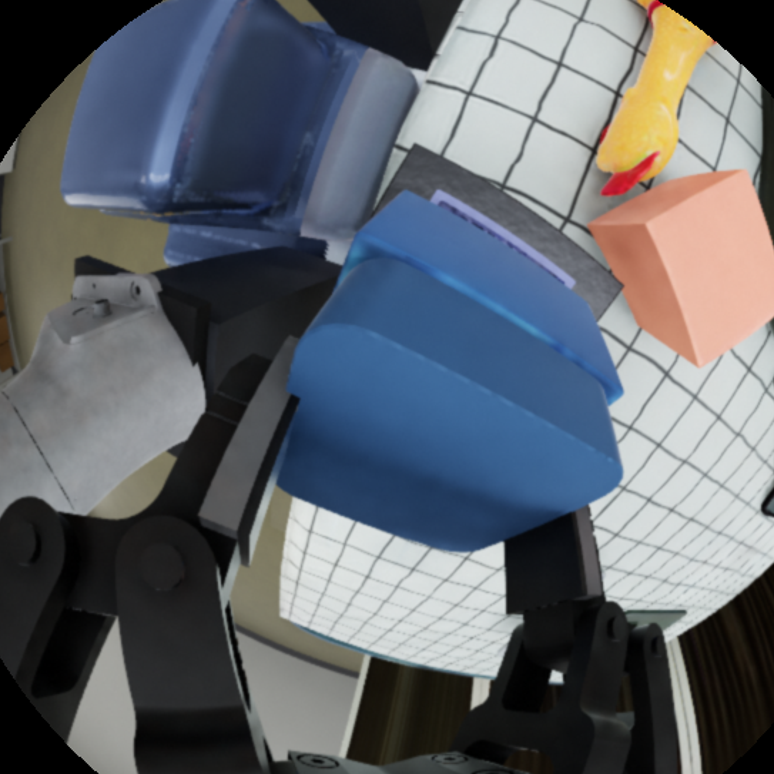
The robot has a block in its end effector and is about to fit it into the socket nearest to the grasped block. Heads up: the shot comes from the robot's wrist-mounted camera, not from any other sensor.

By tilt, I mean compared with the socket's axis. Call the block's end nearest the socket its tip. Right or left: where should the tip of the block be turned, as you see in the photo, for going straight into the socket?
left
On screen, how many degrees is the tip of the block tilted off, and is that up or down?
19°, up
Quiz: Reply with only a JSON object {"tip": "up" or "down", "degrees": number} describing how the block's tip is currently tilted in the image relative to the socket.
{"tip": "up", "degrees": 19}
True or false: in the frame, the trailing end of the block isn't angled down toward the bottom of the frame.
False
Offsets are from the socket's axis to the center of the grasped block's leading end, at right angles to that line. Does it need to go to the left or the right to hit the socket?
right
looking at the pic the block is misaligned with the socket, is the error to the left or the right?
to the left
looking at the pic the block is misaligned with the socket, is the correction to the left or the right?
to the right
